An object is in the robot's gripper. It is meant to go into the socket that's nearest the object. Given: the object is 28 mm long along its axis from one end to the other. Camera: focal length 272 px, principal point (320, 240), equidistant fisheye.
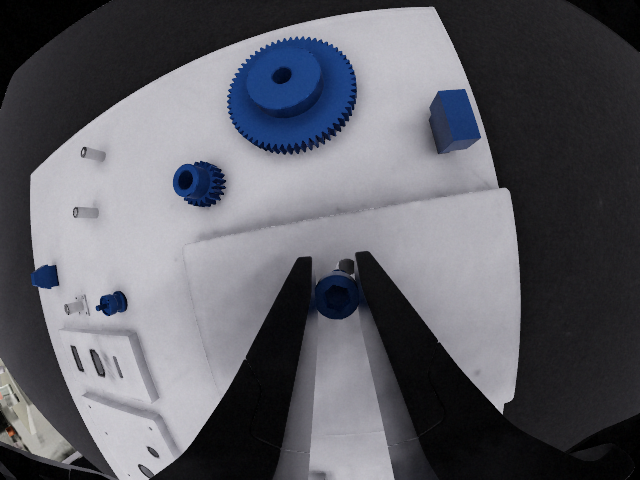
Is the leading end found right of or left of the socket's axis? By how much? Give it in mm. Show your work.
Leading end at (338, 279), socket at (346, 270)
Gap along the axis ≈ 7.0 mm
Pushed straight in, it lands at (339, 276)
Its miss has a component of 6.8 px left
Scale that way ≈ 2.52 px/mm
Offset = 6.8 / 2.52 = 2.7 mm
Final answer: left, 2.7 mm

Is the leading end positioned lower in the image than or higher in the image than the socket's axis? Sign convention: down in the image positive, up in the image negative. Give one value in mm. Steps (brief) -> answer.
Leading end at (338, 279), socket at (346, 270)
Gap along the axis ≈ 7.0 mm
Pushed straight in, it lands at (339, 276)
Its miss has a component of 6.7 px down in the image
Scale that way ≈ 2.49 px/mm
Offset = 6.7 / 2.49 = 2.7 mm
Final answer: 2.7

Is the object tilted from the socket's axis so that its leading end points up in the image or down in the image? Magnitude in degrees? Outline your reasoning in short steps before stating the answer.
Leading end at (338, 279)
20 mm back along its center line: (337, 291)
If it were straight, that would be at (332, 292)
The difference has a component of 0.8 px up in the image
At about 3.23 px/mm, that's 0.8 / 3.23 = 0.2 mm
Its rear end leans asin(0.2 / 20) = 1° that way, so its leading end points down in the image
Final answer: down, 1 degree
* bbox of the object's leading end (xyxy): [327, 269, 349, 290]
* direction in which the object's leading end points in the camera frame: [0.09, -0.03, 1.00]
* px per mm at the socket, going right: 2.5
